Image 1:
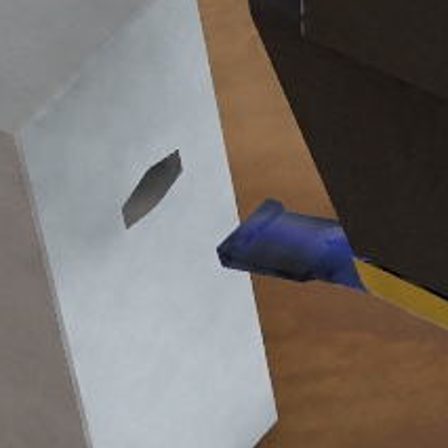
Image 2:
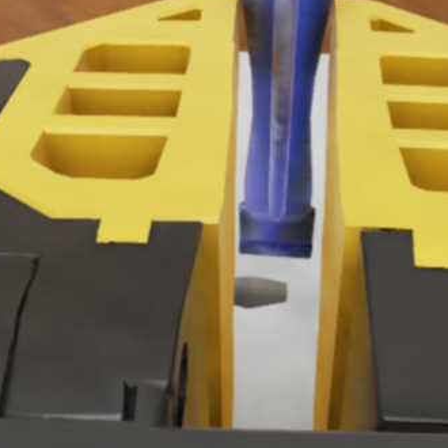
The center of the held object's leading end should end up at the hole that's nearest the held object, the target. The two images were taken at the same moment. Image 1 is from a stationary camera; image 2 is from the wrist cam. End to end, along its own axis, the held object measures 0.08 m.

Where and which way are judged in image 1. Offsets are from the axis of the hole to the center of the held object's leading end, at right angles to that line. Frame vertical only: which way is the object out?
Toward the bottom

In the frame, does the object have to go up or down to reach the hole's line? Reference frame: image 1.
It has to go up in the frame.
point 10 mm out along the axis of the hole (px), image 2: [248, 259]
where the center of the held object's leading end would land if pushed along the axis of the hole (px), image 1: [129, 192]

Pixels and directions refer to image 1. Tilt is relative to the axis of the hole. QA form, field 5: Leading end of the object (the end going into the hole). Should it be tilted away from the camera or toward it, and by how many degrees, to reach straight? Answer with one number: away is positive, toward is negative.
-7°

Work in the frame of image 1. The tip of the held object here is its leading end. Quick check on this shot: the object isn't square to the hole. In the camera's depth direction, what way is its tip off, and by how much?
Away from the camera, 7°

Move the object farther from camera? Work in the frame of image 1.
Yes
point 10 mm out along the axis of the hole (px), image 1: [216, 209]
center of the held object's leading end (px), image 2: [275, 248]
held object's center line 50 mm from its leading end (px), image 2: [283, 79]
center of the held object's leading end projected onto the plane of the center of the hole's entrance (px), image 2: [274, 306]
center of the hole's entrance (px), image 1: [152, 187]

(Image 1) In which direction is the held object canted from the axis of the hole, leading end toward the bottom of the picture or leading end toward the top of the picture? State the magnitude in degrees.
down, 5°

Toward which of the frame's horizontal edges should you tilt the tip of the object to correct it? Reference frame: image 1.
Toward the top edge
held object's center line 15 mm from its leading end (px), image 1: [341, 253]
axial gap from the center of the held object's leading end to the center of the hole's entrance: 17.6 mm
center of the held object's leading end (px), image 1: [244, 231]
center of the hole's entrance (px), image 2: [249, 292]
